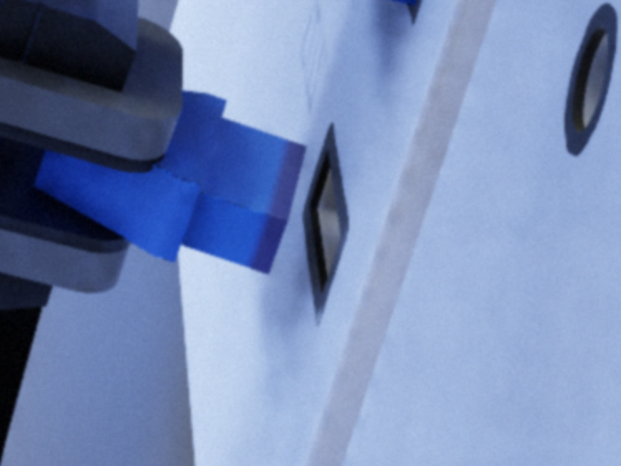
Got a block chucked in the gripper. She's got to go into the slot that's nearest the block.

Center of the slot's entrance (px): (324, 220)
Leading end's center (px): (288, 209)
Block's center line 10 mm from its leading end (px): (198, 179)
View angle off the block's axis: 88°
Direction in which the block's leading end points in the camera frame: [0.95, 0.32, 0.01]
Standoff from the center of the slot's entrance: 5 mm
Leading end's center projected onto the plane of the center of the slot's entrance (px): (330, 218)
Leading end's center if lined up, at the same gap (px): (282, 212)

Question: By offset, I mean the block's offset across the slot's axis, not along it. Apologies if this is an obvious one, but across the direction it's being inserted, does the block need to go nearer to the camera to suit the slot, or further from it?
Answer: further

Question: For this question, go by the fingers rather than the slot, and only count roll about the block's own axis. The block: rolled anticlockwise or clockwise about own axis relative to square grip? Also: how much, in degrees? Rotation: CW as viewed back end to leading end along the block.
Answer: 1° anticlockwise

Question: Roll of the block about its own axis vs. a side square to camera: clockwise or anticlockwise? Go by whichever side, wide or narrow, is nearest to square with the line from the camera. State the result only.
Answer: Clockwise

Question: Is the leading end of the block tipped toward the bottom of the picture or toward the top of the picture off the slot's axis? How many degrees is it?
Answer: 7° down

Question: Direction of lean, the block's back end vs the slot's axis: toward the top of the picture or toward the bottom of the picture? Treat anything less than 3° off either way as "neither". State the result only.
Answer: Up

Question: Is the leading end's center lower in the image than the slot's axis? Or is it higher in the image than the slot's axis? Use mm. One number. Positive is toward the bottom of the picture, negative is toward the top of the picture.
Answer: 0

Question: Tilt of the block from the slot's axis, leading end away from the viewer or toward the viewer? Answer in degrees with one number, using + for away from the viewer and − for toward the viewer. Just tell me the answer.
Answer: -8
